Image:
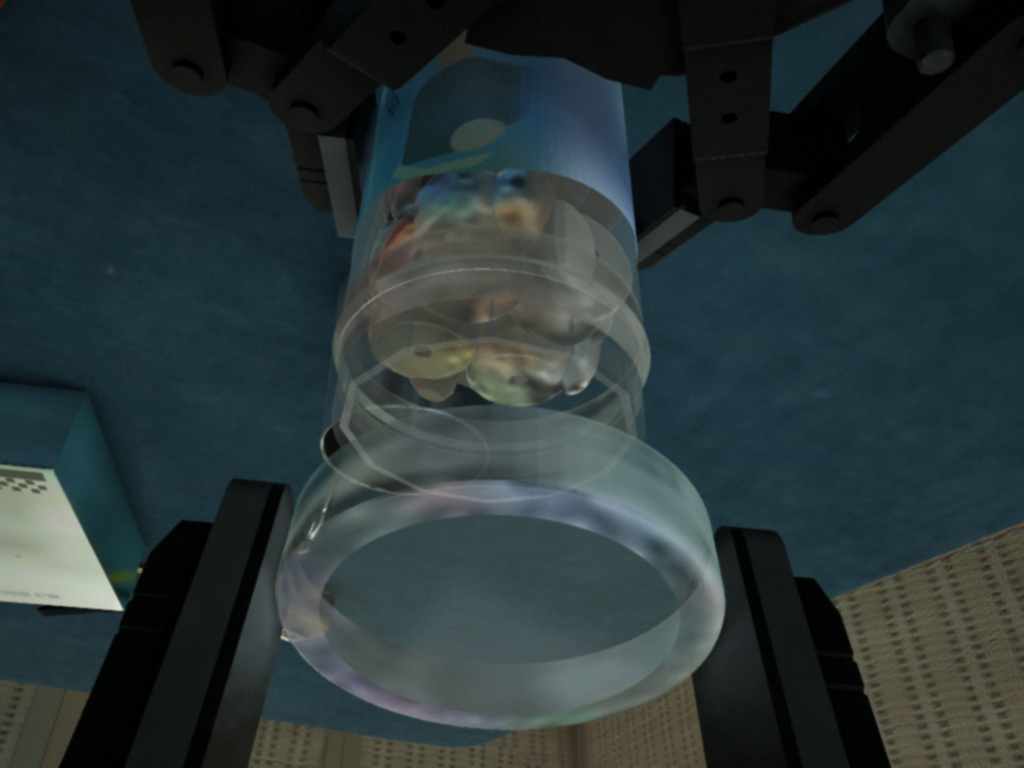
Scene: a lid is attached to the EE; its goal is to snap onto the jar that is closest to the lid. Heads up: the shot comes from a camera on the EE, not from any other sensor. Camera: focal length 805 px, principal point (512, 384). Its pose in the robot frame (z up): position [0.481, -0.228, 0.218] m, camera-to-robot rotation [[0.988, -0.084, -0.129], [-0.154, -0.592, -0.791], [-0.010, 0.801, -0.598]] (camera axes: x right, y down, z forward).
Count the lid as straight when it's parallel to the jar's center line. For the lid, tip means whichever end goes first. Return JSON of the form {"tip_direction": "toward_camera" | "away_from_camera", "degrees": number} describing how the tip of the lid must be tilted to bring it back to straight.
{"tip_direction": "toward_camera", "degrees": 12}
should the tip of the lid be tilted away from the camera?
no
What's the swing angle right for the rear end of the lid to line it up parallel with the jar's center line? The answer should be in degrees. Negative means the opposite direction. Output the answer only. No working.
1
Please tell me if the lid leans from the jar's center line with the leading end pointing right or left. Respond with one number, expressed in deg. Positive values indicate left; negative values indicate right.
-1
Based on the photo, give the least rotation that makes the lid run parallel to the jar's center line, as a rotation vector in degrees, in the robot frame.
[12, -1, 0]
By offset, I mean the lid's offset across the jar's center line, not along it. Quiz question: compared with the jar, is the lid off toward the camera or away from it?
Toward it
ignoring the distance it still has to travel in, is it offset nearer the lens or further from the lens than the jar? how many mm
nearer the lens, 11.7 mm
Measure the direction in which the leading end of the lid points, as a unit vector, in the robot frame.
[-0.02, -0.20, -0.98]
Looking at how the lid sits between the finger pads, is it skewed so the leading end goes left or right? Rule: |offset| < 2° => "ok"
ok
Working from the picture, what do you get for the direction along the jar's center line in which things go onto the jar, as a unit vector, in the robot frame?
[0.00, 0.00, -1.00]
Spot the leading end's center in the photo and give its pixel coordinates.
(501, 556)
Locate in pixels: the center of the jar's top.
(484, 433)
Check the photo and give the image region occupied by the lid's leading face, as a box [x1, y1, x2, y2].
[292, 404, 710, 664]
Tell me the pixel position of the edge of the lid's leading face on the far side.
(496, 663)
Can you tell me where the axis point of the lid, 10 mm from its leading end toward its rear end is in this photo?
(498, 622)
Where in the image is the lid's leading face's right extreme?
(708, 564)
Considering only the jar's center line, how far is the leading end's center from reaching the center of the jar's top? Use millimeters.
27.2 mm
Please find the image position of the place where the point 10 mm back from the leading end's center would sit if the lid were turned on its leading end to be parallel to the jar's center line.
(500, 629)
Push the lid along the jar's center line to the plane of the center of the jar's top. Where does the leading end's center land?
(504, 392)
